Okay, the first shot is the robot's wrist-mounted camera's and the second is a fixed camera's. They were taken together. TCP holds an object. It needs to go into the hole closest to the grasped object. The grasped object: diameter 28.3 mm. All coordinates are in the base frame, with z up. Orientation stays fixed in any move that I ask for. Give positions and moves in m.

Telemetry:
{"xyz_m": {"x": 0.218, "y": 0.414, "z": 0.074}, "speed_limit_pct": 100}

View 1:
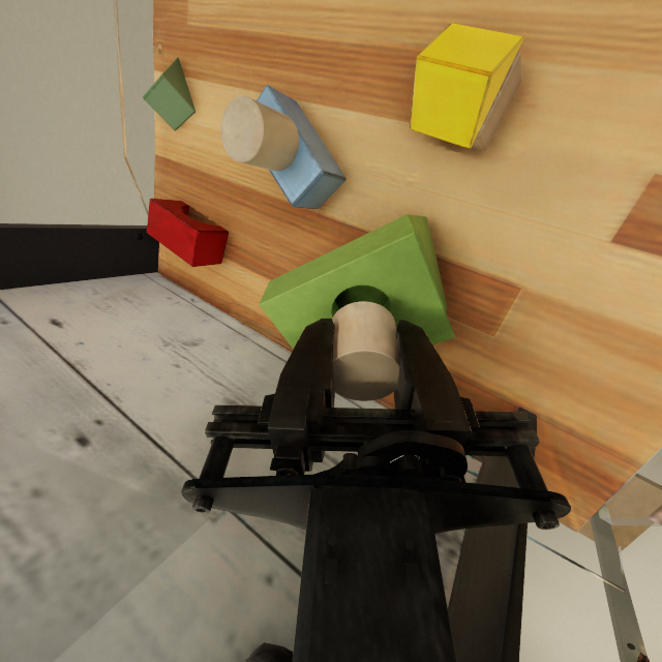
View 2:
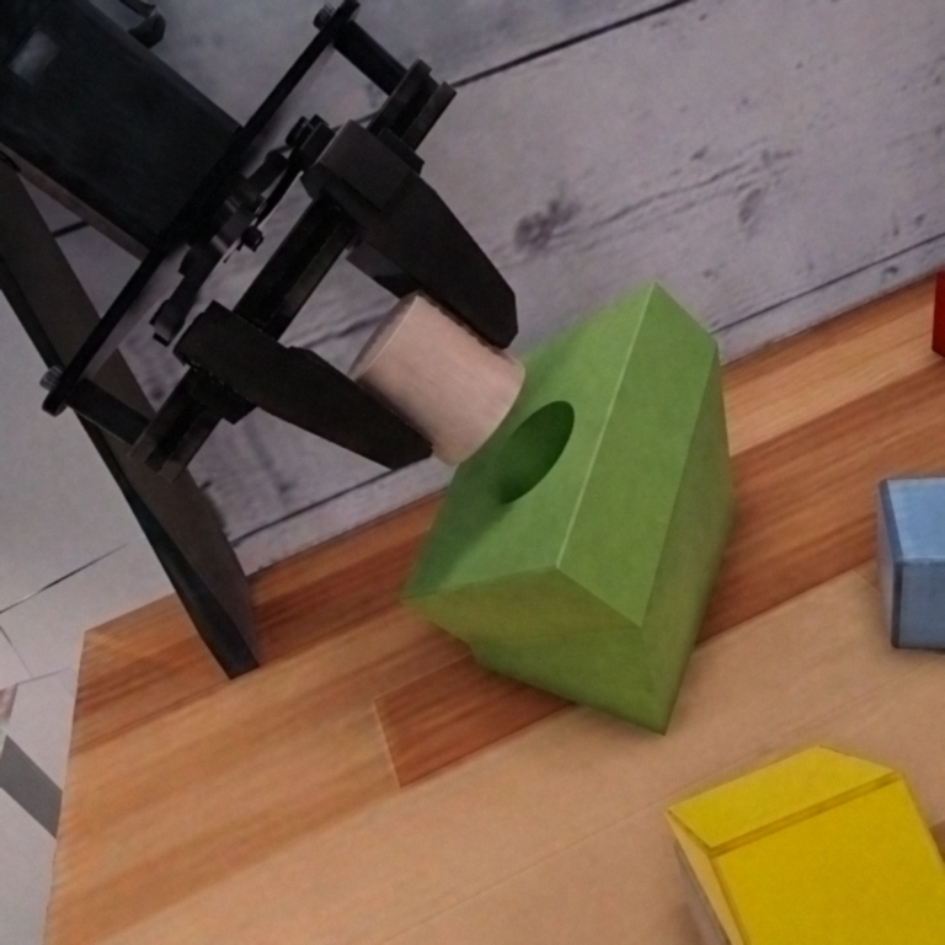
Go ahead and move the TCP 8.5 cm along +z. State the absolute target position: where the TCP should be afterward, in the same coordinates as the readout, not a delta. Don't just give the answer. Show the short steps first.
Now at {"x": 0.218, "y": 0.414, "z": 0.074}
Move by {"x": 0.000, "y": 0.000, "z": 0.085}
x: 0.218 + 0.000 = 0.218
y: 0.414 + 0.000 = 0.414
z: 0.074 + 0.085 = 0.159
=> {"x": 0.218, "y": 0.414, "z": 0.159}
